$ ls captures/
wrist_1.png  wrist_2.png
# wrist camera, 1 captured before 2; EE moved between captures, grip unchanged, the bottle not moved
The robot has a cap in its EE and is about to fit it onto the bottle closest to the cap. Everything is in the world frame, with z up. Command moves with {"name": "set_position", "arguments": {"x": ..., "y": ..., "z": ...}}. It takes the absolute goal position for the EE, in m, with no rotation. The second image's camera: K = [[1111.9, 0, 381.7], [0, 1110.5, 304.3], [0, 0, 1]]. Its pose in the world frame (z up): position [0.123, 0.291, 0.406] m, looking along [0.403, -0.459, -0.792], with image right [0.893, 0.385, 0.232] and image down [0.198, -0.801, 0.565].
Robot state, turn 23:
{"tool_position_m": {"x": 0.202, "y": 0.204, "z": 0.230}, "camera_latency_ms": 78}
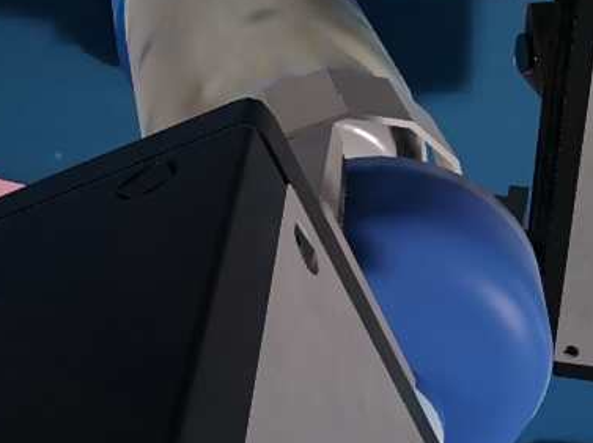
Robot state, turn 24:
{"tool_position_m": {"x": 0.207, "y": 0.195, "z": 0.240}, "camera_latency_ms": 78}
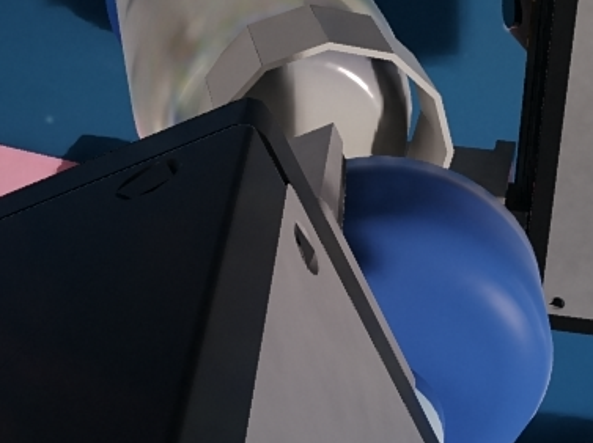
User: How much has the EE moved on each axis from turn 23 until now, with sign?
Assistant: {"x": 0.005, "y": -0.009, "z": 0.010}

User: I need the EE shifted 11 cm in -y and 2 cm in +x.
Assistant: {"name": "set_position", "arguments": {"x": 0.227, "y": 0.085, "z": 0.240}}
